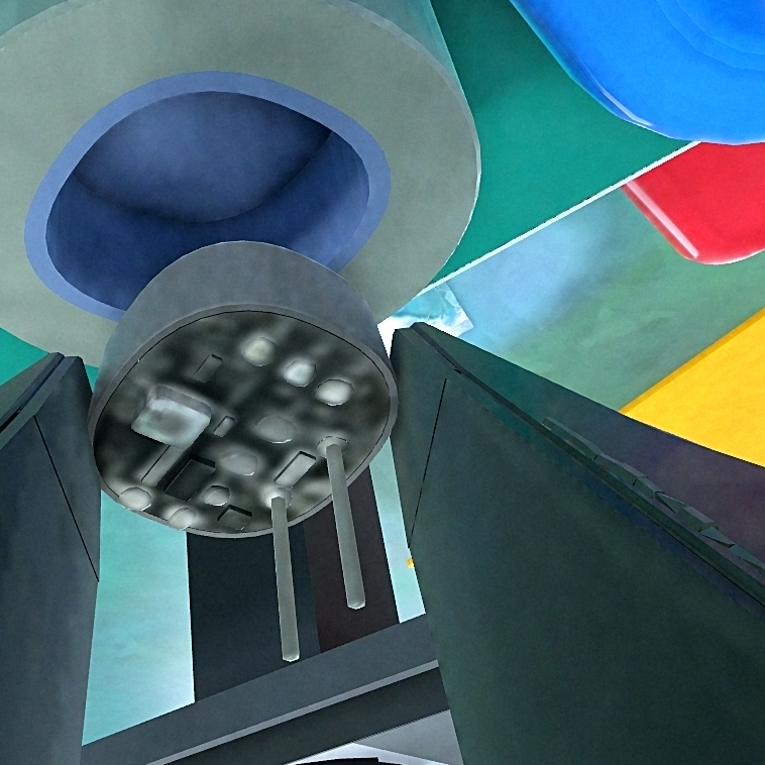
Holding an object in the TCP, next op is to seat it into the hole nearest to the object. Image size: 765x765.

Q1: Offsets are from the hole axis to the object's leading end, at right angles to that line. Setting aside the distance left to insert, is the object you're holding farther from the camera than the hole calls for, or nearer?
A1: Farther

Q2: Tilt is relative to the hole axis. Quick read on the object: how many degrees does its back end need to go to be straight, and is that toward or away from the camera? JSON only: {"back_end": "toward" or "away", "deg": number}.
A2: {"back_end": "away", "deg": 14}

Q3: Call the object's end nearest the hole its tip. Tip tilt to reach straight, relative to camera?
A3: 14° toward the camera.

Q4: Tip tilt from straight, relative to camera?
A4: 14° away from the camera.

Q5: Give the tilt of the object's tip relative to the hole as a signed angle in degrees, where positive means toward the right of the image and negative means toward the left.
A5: +2°

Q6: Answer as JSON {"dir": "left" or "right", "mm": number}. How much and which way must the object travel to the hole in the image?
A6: {"dir": "left", "mm": 2}

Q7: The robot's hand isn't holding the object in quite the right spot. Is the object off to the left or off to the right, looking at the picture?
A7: It's off to the right.

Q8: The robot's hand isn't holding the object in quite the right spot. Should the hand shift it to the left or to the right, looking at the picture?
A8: It should shift it to the left.
